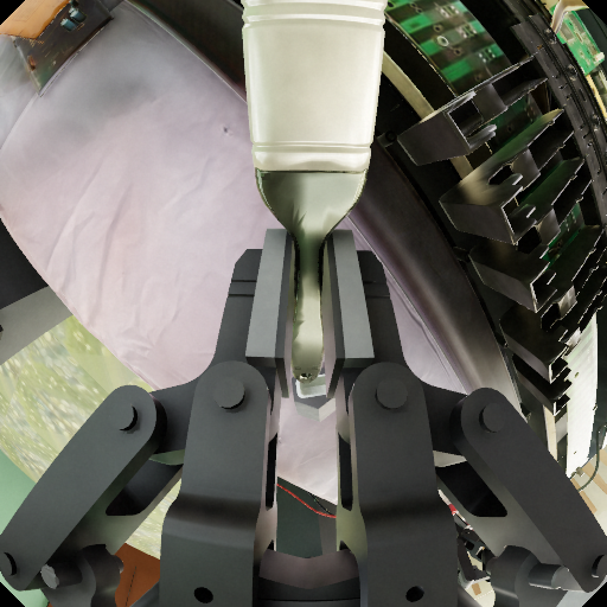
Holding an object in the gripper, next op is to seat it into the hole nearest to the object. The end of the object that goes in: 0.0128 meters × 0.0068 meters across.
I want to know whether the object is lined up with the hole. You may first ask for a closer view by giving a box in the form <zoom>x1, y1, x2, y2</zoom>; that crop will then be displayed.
<zoom>260, 300, 400, 440</zoom>
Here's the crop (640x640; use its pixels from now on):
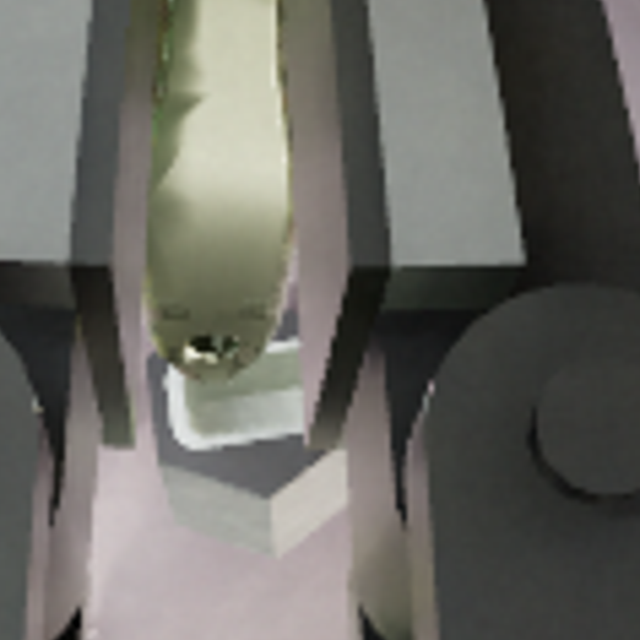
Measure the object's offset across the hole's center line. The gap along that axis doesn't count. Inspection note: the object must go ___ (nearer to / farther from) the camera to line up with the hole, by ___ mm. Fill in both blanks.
Farther from, 2.8 mm
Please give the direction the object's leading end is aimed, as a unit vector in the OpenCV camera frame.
[0.00, 0.62, 0.79]
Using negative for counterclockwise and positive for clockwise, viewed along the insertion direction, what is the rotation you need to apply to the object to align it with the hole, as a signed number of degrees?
-7.3°
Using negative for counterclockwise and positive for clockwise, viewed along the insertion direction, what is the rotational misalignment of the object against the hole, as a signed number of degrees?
+7.3°
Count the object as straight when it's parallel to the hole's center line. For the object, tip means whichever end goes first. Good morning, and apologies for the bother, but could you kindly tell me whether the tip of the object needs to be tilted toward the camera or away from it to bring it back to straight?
Toward
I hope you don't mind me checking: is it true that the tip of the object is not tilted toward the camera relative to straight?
Yes
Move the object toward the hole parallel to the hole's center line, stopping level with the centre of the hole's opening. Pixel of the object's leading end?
(220, 418)
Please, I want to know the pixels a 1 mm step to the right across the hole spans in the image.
8.4
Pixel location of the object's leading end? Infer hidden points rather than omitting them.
(210, 358)
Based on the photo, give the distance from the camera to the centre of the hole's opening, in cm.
15.7 cm
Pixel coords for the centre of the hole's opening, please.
(251, 392)
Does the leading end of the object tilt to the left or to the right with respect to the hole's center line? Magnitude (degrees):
4.2° left
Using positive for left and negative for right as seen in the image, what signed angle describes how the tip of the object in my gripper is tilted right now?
4.2°
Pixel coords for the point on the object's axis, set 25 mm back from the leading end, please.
(213, 251)
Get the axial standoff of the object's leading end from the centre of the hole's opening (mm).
16.0
